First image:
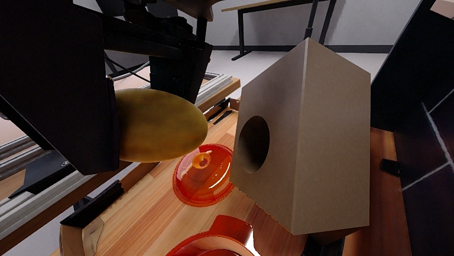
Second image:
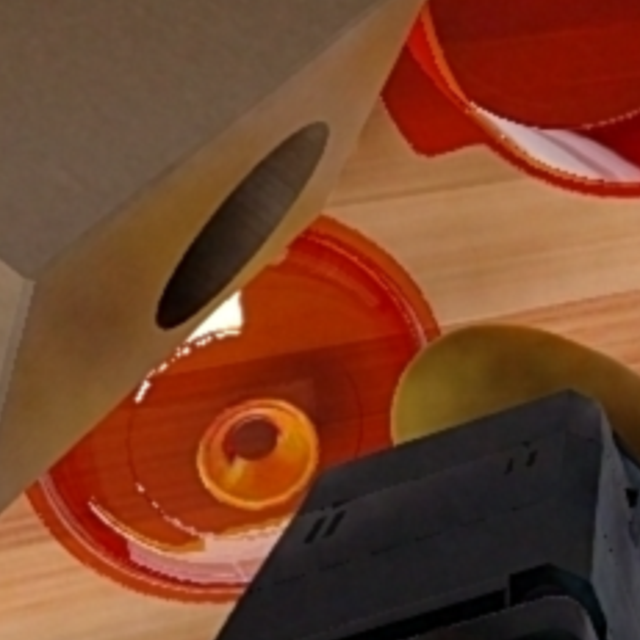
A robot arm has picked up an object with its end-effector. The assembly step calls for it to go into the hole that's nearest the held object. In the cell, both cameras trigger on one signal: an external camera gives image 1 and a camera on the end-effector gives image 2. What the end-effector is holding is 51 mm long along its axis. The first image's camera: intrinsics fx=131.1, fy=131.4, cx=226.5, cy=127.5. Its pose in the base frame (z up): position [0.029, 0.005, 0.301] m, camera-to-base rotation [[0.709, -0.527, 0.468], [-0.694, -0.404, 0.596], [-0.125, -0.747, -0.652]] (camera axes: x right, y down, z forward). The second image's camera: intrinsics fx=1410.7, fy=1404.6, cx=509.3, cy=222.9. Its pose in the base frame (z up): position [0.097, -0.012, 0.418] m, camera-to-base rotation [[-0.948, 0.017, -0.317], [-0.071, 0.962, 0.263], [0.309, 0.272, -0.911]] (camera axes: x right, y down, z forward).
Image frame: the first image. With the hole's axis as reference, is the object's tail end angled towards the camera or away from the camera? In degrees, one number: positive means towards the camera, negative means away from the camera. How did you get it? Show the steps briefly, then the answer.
Leading end at [207, 129]
30 mm back along its center line: [143, 125]
If it were straight, that would be at [141, 117]
The difference has a component of 2.0 px away from the camera
At about 0.58 px/mm, that's 2.0 / 0.58 = 3.4 mm
Its tail end leans asin(3.4 / 30) = 7° that way, so its leading end points towards the camera
So: -7
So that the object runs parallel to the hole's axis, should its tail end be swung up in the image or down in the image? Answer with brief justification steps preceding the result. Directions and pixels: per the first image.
Leading end at [207, 129]
30 mm back along its center line: [143, 125]
If it were straight, that would be at [141, 117]
The difference has a component of 7.9 px down in the image
At about 2.22 px/mm, that's 7.9 / 2.22 = 3.6 mm
Its tail end leans asin(3.6 / 30) = 7° that way, so its leading end points up in the image
So: up
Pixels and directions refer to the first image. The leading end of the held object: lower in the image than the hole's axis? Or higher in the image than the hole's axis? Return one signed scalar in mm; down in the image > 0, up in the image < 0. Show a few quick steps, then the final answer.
Leading end at [207, 129], hole at [250, 143]
Gap along the axis ≈ 28.4 mm
Pushed straight in, it lands at [254, 138]
Its miss has a component of 5.6 px up in the image
Scale that way ≈ 1.66 px/mm
Offset = 5.6 / 1.66 = 3.4 mm
So: -3.4
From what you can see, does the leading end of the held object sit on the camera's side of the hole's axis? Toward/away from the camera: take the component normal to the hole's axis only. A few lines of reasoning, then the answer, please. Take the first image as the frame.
The first image: leading end at [207, 129], hole at [250, 143]
The second image: leading end at [411, 361], hole at [243, 227]
Let g be the gap along the axis, d the offset away from the first image's camera, and s the offset downward in the first image
s ≈ -3.4 mm
In the first image it looks 22.6 mm out along the axis: 0.86 g + 0.52 d + 0.01 s = 22.6
In the second image it looks 0.3 mm across the axis (down is positive): 0.66 d - 0.75 s = 0.3
Solving: g = 28.4 mm, d = -3.4 mm
So: yes
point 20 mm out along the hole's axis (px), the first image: [220, 138]
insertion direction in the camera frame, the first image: [0.92, 0.18, 0.34]
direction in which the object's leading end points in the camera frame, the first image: [0.97, 0.06, 0.23]
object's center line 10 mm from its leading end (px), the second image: [474, 409]
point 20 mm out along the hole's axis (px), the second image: [363, 321]
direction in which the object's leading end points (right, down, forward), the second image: [-0.78, -0.61, -0.10]
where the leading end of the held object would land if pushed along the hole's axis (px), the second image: [235, 224]
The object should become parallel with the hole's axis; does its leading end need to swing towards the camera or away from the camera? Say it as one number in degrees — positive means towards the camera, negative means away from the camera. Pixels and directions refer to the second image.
-10
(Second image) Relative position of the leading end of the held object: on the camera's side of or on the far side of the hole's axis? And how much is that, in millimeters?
camera's side, 4.7 mm
